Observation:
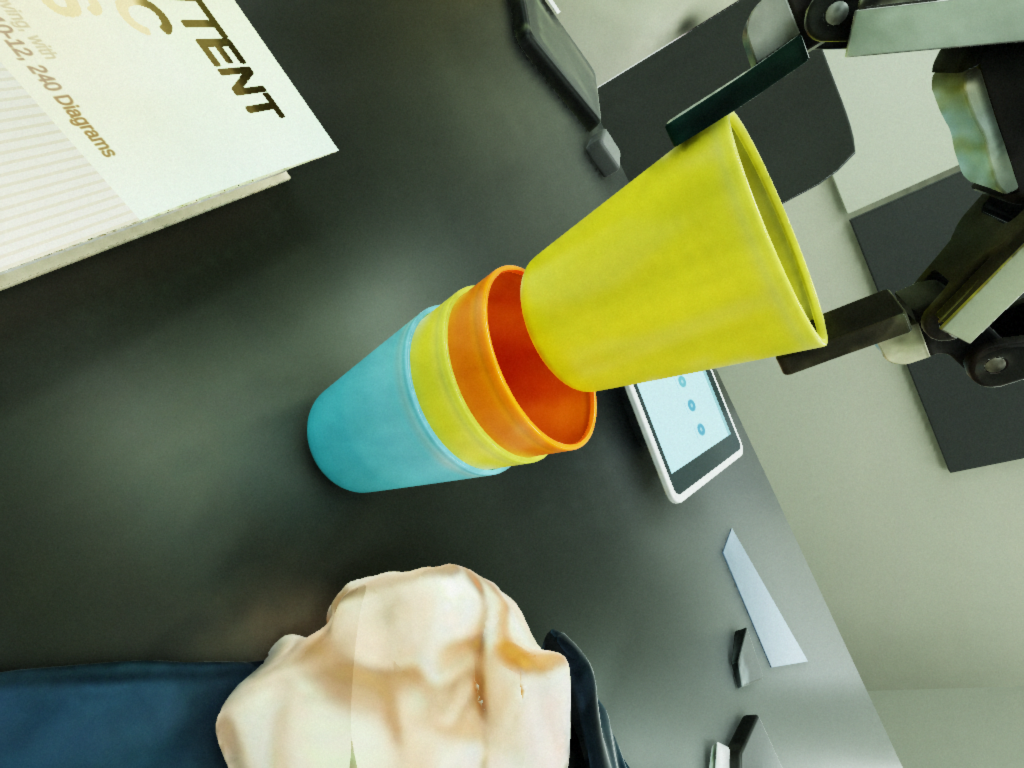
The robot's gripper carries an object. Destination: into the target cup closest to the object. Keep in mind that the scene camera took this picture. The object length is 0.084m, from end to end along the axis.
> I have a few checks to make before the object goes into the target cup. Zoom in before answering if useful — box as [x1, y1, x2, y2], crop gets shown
[430, 90, 870, 530]
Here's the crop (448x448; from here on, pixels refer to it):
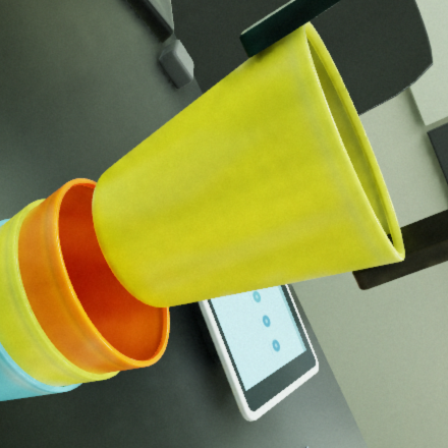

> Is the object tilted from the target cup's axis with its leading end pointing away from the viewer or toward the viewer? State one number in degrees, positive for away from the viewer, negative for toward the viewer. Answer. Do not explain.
4

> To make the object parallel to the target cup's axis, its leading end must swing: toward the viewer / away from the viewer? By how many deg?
toward, 4 degrees

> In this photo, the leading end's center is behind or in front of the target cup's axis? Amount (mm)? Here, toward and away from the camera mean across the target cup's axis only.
behind, 4 mm

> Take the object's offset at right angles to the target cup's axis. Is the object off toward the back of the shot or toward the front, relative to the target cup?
Toward the back

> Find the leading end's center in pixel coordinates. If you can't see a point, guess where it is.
(131, 241)

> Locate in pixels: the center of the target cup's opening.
(119, 269)

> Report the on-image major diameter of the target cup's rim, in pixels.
190 px

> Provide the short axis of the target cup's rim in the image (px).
85 px

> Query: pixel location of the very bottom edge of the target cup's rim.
(157, 355)

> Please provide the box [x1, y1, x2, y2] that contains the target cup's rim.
[58, 183, 167, 360]

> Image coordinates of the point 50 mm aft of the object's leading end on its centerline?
(252, 186)

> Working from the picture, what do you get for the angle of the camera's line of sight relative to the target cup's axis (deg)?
64 degrees

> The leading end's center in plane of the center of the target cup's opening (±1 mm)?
no

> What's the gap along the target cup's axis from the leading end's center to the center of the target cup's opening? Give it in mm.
8 mm

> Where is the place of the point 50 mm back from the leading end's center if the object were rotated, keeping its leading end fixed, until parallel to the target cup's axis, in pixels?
(254, 185)

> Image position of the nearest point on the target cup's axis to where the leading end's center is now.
(135, 262)

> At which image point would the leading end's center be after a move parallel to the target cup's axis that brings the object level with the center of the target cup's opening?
(115, 249)
